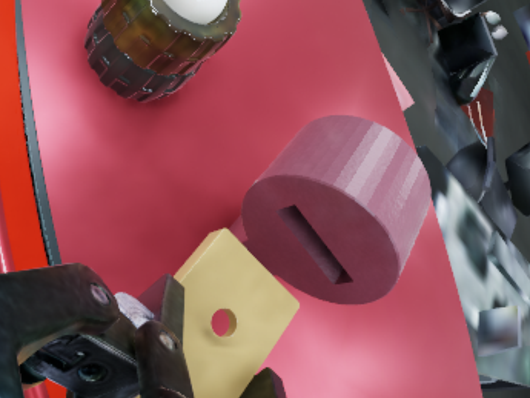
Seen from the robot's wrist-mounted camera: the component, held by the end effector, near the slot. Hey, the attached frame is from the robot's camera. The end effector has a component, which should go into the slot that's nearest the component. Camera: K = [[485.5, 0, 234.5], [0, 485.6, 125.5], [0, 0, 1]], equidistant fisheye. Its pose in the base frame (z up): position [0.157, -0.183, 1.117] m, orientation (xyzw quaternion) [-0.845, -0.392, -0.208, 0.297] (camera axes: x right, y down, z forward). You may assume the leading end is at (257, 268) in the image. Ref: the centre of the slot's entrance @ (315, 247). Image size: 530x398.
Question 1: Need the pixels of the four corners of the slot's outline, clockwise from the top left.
(275, 210), (294, 204), (354, 281), (333, 284)
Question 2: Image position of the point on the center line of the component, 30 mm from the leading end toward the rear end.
(207, 335)
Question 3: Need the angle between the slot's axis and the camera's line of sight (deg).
53°
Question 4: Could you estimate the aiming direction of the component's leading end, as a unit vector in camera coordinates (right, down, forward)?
[0.55, -0.58, 0.61]
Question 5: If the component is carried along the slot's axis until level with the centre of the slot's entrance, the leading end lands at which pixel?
(295, 217)
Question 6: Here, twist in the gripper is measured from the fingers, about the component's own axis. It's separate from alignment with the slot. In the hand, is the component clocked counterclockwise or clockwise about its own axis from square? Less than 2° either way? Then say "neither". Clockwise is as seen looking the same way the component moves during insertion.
neither
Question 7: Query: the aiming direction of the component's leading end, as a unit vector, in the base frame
[-0.05, 1.00, 0.07]
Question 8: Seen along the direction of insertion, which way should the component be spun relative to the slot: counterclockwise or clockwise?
It should be spun clockwise.
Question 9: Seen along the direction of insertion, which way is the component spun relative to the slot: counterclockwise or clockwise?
It's spun counterclockwise.
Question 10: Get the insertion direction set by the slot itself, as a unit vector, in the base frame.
[0.00, 1.00, 0.00]
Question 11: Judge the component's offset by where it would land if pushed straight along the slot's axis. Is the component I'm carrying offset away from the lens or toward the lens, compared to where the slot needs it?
It's offset toward the lens.
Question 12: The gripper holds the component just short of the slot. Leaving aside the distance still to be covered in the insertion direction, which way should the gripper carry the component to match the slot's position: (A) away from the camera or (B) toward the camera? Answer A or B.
A
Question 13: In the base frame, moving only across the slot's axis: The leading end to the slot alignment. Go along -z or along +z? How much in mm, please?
-z, 1 mm
